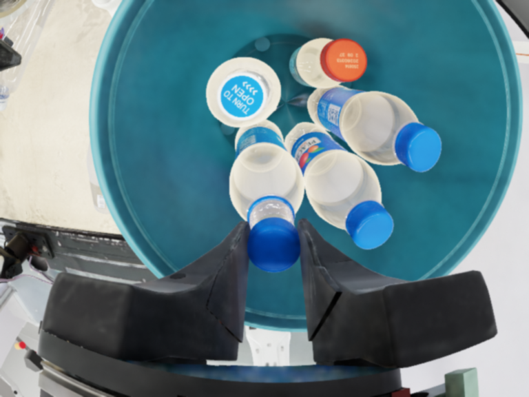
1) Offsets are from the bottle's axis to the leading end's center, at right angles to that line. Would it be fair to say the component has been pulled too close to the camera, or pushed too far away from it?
pushed
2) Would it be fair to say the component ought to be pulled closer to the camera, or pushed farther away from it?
pulled
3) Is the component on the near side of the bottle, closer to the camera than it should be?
No
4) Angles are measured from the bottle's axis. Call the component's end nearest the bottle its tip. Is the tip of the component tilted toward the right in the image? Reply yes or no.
yes
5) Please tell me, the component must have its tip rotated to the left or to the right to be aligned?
To the left.
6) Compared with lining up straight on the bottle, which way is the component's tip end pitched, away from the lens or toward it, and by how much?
Away from the lens, 11°
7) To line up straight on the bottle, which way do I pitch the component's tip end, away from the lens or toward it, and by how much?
Toward the lens, 11°
